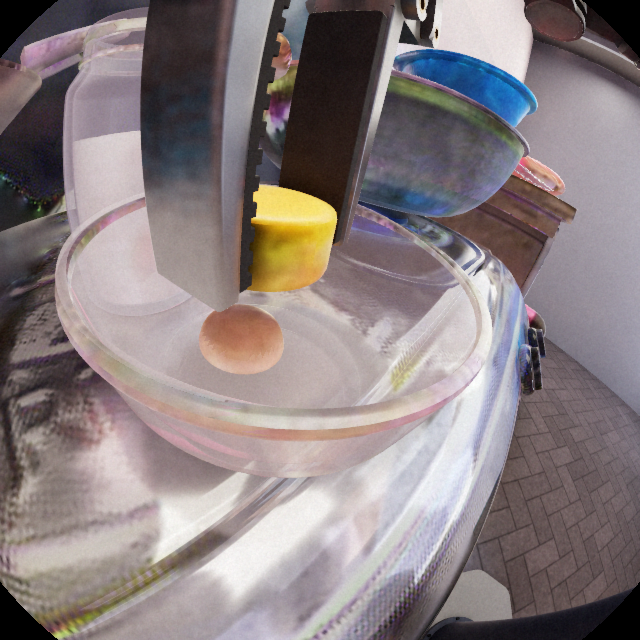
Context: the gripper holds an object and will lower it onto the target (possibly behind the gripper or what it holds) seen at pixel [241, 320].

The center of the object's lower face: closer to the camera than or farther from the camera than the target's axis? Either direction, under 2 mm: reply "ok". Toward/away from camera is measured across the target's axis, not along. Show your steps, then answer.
Leading end at (261, 256), target at (241, 320)
Gap along the axis ≈ 19.2 mm
Pushed straight on, it lands at (254, 320)
Its miss has a component of 1.1 px farther from the camera
Scale that way ≈ 2.28 px/mm
Offset = 1.1 / 2.28 = 0.5 mm
Answer: ok
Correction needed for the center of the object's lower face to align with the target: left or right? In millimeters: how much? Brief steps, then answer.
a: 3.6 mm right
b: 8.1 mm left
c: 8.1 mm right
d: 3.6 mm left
Leading end at (261, 256), target at (241, 320)
Gap along the axis ≈ 19.2 mm
Pushed straight on, it lands at (254, 320)
Its miss has a component of 13.0 px right
Scale that way ≈ 3.62 px/mm
Offset = 13.0 / 3.62 = 3.6 mm
Answer: d
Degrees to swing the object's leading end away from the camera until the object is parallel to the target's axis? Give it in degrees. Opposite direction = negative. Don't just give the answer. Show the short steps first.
Leading end at (261, 256)
10 mm back along its center line: (267, 217)
If it were straight, that would be at (266, 217)
The difference has a component of 0.1 px closer to the camera
At about 1.36 px/mm, that's 0.1 / 1.36 = 0.1 mm
Its top leans asin(0.1 / 10) = 1° that way, so its leading end points farther from the camera
Answer: -1
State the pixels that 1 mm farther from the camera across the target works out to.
2.3
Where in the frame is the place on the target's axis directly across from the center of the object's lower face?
(246, 256)
